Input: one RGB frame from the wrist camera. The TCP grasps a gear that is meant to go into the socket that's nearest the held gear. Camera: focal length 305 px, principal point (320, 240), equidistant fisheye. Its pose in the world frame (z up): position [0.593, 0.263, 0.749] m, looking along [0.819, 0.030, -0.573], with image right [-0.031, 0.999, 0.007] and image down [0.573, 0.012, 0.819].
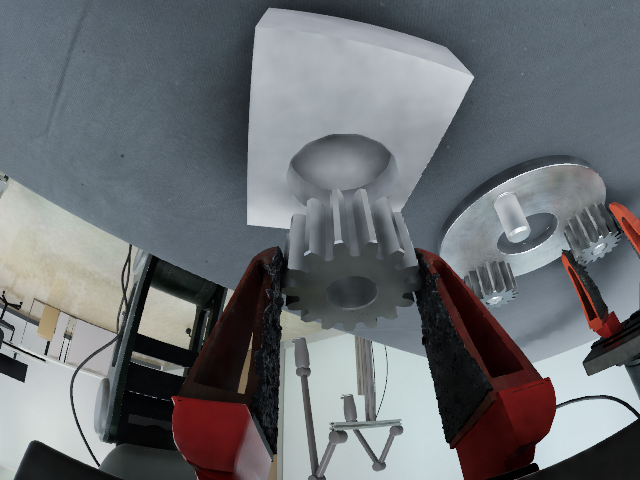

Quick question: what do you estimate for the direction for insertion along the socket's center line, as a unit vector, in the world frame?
[0.00, 0.00, -1.00]

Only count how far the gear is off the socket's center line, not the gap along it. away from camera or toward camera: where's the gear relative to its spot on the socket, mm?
away from camera, 6.0 mm

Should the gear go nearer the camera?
Yes

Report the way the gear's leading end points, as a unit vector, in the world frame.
[0.24, 0.01, -0.97]

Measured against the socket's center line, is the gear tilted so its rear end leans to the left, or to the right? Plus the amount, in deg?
1° right

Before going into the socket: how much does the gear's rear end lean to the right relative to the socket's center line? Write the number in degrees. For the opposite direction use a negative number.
1

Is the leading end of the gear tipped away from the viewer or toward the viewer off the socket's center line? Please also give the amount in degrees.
14° away

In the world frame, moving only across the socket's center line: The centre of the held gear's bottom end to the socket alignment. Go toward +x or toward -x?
-x

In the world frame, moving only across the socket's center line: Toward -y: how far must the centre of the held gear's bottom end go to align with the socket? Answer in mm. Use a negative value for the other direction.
0.6
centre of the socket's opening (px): (342, 179)
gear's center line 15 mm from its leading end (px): (349, 269)
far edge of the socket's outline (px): (345, 214)
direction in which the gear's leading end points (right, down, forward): [0.00, -0.66, 0.75]
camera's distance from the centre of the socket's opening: 11.9 cm
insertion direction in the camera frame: [-0.01, -0.82, 0.57]
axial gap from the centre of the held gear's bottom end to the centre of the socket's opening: 23.9 mm
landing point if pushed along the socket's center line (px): (343, 190)
